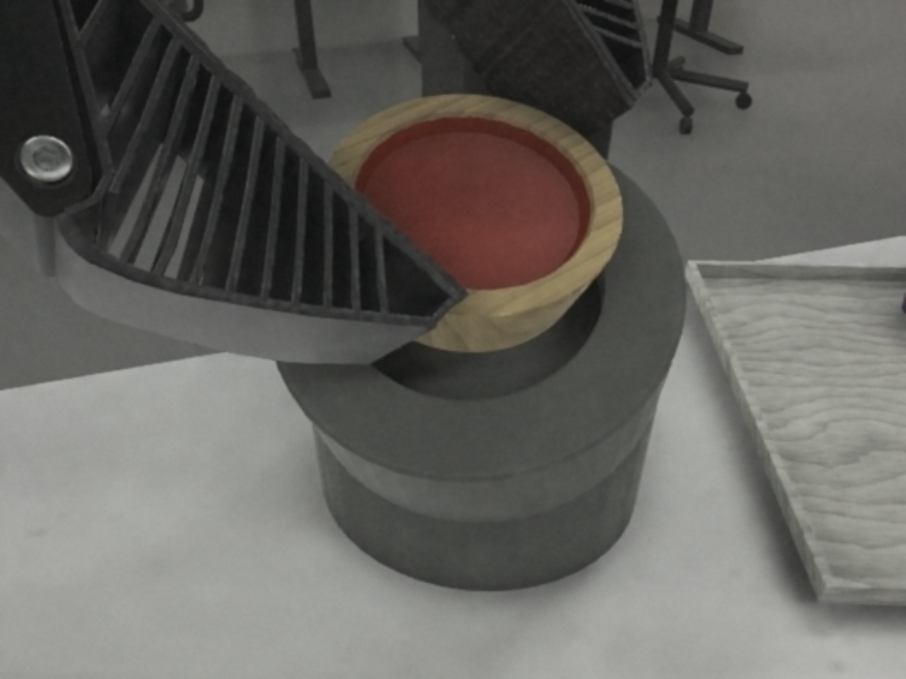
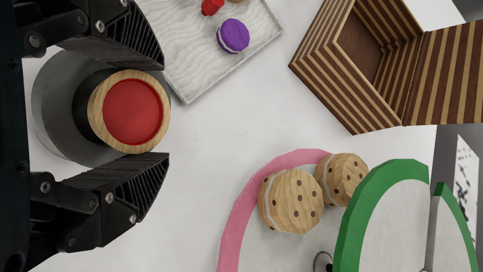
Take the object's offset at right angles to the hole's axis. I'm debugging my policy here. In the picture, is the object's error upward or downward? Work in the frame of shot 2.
Downward
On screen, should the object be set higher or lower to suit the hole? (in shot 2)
higher
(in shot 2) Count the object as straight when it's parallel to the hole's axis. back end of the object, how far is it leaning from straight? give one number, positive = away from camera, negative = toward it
+2°
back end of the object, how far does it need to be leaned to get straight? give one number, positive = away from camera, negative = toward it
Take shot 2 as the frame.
-2°
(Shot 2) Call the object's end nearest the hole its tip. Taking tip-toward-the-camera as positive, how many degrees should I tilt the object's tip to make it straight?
-2 degrees
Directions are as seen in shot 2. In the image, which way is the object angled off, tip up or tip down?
Tip down
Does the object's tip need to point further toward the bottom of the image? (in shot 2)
No
